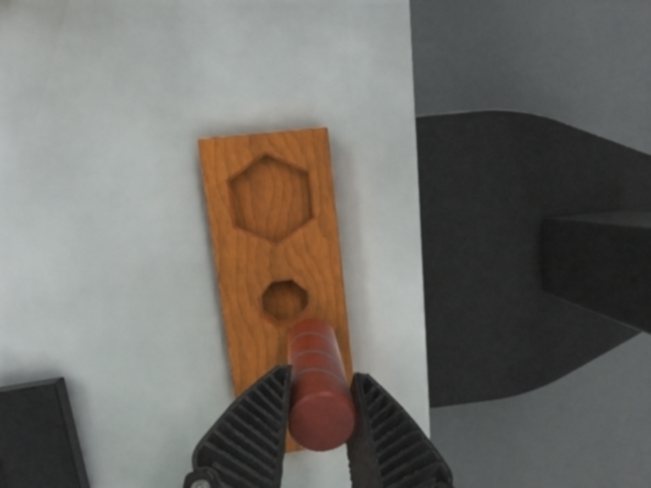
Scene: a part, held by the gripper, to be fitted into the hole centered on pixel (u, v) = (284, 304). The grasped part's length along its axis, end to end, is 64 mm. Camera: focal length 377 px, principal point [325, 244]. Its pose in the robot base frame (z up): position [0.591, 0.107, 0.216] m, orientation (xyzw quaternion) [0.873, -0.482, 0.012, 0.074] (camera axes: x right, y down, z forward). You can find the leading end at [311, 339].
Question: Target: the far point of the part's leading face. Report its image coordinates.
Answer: [312, 360]

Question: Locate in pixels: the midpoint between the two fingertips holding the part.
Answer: [318, 391]

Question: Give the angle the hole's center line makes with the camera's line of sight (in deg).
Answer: 16°

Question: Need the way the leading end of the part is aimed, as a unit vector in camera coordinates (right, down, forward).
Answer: [-0.10, -0.21, 0.97]

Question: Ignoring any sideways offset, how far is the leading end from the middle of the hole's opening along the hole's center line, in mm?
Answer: 13 mm

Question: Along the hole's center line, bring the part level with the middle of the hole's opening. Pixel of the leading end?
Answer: [310, 330]

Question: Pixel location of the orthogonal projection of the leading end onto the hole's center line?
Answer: [284, 311]

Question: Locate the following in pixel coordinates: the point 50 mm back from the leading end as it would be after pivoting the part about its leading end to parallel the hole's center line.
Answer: [318, 387]

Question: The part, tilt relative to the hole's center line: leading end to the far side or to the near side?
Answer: near side

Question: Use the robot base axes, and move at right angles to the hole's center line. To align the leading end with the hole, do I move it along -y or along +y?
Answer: +y

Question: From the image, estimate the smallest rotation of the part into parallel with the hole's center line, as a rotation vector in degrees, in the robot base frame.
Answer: [-3, 5, 0]

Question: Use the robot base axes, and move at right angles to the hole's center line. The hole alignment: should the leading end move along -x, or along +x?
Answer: +x

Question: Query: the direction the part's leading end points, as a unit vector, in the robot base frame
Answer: [0.08, 0.06, -1.00]

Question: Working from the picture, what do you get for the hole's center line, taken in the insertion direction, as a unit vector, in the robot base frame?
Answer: [0.00, 0.00, -1.00]

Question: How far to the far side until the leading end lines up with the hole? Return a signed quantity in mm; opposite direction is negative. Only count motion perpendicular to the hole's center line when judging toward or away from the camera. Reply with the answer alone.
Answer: -16

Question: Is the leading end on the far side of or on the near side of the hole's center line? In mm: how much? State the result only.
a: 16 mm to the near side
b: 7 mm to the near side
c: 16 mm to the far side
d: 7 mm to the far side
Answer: c
